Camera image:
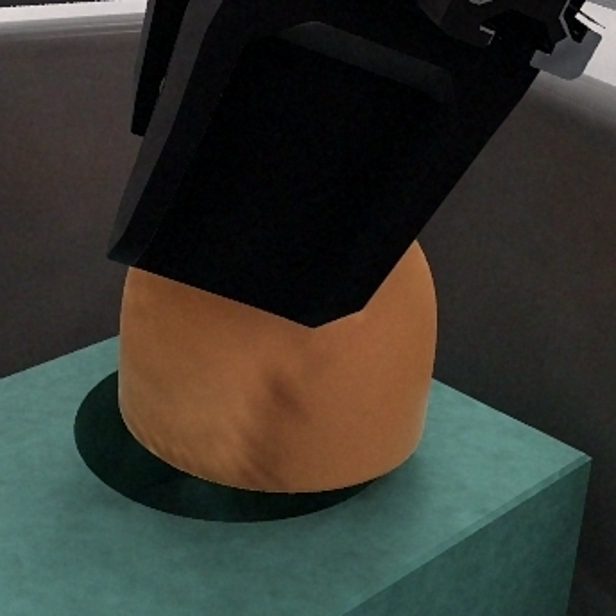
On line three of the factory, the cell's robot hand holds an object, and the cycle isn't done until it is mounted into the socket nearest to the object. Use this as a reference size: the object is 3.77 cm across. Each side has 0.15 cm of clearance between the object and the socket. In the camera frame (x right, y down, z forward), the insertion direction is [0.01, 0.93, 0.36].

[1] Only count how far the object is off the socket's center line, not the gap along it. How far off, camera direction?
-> 2.7 mm too close to the camera.
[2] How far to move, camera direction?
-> 2.7 mm away from the camera.
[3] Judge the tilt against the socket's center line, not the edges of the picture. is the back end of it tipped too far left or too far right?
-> right
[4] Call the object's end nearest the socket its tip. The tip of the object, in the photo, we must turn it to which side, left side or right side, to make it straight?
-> right
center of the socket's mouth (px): (230, 424)
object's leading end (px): (266, 405)
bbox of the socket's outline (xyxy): [74, 347, 392, 522]
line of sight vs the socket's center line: 58°
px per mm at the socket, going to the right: 7.9
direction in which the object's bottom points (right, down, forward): [-0.03, 0.93, 0.37]
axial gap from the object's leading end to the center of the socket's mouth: 4.7 mm
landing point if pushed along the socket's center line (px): (264, 438)
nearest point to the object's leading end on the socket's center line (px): (231, 392)
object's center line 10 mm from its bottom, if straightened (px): (269, 333)
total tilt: 3°
